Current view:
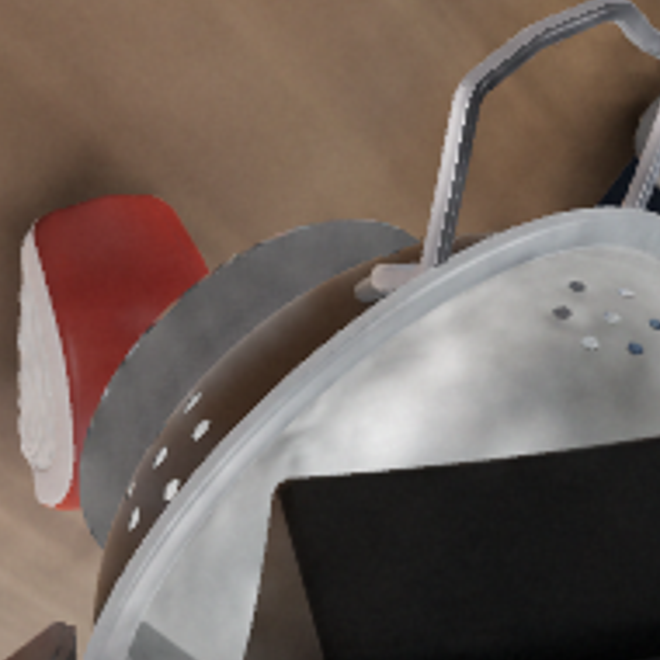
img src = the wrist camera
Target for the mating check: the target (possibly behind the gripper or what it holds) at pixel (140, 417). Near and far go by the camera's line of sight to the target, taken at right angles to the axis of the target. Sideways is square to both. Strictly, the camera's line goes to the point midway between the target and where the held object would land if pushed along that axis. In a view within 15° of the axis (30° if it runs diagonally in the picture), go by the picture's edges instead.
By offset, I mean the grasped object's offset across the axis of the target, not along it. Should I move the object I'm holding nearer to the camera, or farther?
I should move it farther.

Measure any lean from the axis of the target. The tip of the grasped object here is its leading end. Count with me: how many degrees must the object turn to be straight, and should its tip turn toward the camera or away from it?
7 degrees, away from the camera.

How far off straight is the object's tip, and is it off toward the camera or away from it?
7°, toward the camera

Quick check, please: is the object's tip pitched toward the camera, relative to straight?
Yes

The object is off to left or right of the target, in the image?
Right
